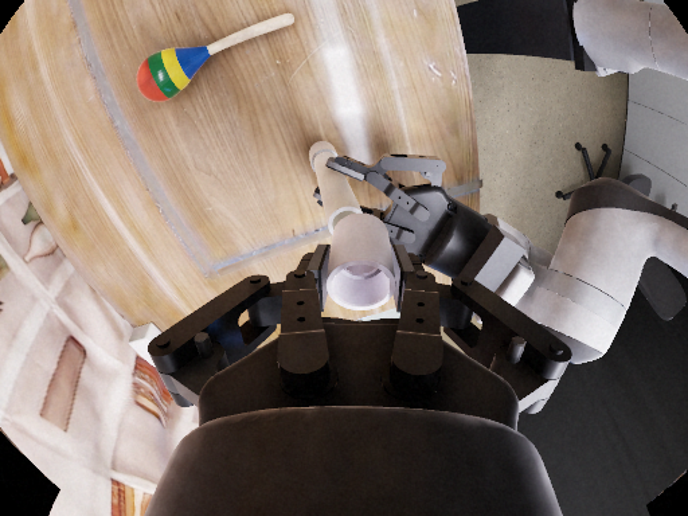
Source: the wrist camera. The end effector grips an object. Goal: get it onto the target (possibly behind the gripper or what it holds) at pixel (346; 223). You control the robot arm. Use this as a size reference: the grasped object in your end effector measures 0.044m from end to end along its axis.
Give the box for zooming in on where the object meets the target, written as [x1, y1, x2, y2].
[270, 140, 430, 300]
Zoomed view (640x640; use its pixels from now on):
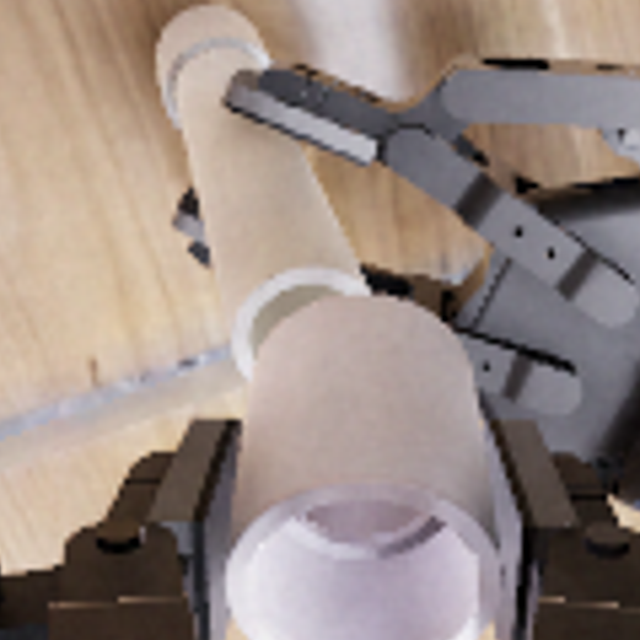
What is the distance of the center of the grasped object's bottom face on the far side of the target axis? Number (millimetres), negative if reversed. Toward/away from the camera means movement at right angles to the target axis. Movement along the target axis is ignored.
-5.8
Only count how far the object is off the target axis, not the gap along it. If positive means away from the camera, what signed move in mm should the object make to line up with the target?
+5.8 mm
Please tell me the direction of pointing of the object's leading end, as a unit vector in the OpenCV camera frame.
[0.04, -0.61, 0.79]
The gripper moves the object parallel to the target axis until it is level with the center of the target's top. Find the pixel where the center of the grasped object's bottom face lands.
[327, 299]
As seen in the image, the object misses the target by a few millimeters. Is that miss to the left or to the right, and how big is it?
To the right, 5.4 mm
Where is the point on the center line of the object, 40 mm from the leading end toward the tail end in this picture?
[363, 570]
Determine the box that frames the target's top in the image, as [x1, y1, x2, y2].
[231, 268, 381, 401]
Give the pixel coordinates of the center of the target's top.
[307, 337]
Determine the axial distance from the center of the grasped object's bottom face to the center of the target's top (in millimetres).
29.3 mm
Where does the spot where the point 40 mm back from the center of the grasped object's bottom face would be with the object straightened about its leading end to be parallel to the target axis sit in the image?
[427, 563]
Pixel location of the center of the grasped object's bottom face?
[362, 390]
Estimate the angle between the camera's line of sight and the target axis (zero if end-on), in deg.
31 degrees
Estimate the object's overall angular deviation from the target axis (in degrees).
11 degrees
